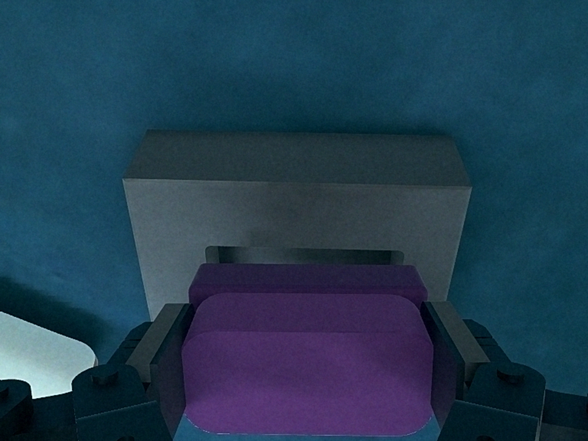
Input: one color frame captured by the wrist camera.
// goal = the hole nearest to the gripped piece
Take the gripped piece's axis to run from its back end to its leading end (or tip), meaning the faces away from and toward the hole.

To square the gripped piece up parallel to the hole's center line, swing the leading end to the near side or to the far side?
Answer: Near side

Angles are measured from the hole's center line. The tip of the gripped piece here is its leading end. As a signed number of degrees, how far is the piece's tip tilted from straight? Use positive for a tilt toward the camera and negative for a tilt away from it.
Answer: -19°

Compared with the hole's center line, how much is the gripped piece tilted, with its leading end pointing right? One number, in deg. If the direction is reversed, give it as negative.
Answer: -1

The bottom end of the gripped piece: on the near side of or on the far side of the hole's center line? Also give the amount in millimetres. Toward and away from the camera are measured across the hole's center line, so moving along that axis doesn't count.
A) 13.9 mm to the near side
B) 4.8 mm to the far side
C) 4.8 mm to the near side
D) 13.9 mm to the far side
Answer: A

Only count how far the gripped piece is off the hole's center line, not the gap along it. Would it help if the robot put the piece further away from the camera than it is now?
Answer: Yes

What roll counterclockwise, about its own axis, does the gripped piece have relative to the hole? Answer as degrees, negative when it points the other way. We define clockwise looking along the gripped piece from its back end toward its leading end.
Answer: 1

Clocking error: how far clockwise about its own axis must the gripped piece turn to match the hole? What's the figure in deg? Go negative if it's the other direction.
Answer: 1

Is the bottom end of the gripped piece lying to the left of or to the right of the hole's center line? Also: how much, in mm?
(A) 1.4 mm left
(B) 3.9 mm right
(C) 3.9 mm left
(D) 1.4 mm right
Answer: D
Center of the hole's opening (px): (303, 286)
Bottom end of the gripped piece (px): (307, 313)
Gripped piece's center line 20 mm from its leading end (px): (307, 346)
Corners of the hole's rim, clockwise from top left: (204, 245), (405, 250), (393, 323), (212, 318)
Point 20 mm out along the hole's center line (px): (302, 327)

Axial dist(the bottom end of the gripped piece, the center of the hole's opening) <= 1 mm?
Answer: No
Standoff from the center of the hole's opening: 26.8 mm
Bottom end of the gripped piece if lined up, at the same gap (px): (301, 343)
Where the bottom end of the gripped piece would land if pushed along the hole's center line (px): (308, 256)
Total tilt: 19°
